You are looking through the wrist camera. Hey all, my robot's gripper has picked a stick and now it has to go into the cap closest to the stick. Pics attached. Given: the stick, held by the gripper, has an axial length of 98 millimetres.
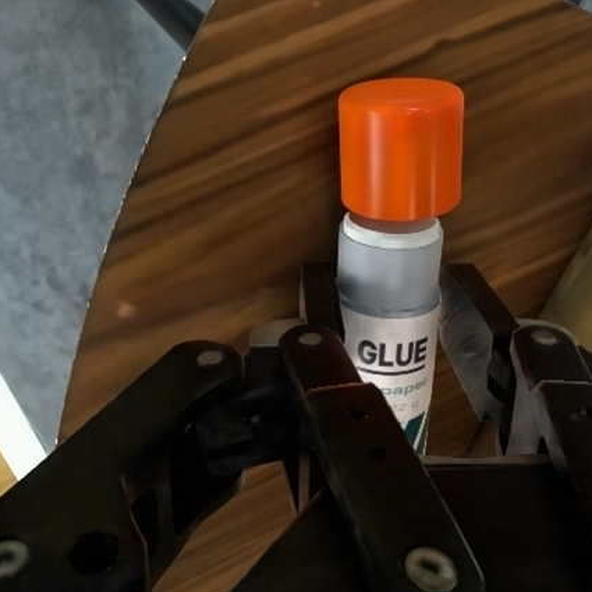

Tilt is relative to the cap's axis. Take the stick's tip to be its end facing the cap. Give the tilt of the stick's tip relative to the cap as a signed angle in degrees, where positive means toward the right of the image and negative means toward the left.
+4°
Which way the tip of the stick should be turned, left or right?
It should be turned to the left.
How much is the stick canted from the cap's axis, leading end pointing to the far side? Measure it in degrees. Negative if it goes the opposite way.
+2
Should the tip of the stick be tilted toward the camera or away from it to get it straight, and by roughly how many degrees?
Toward the camera, 2°
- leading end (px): (392, 216)
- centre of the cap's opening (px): (400, 197)
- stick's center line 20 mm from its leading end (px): (386, 291)
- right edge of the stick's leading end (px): (440, 219)
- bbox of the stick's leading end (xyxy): [344, 199, 440, 235]
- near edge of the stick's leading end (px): (392, 235)
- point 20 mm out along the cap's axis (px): (401, 273)
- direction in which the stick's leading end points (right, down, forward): [0.02, -0.93, -0.38]
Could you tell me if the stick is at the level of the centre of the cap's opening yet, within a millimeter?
no
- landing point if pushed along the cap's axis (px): (391, 198)
